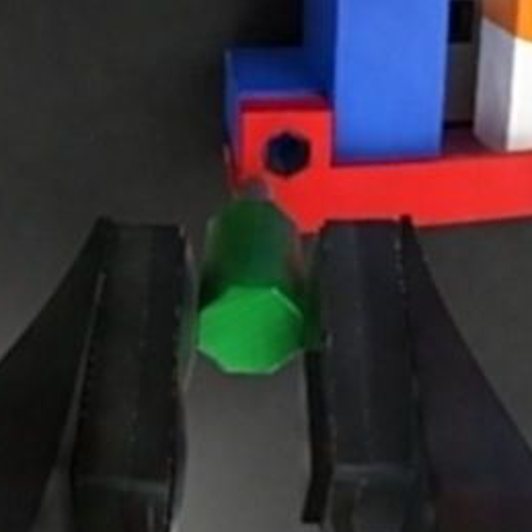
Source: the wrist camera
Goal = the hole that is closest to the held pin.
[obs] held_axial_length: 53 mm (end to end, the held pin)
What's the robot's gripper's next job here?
Tilt the held pin's tail end 6° to the right, pivoting on its leading end. Shift the held pin 6.9 mm to the right and 3.1 mm toward the viewer. Then slide it straight in.
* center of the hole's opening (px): [286, 153]
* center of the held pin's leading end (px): [254, 180]
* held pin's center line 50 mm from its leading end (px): [250, 320]
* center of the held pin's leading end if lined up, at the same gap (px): [286, 154]
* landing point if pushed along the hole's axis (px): [254, 179]
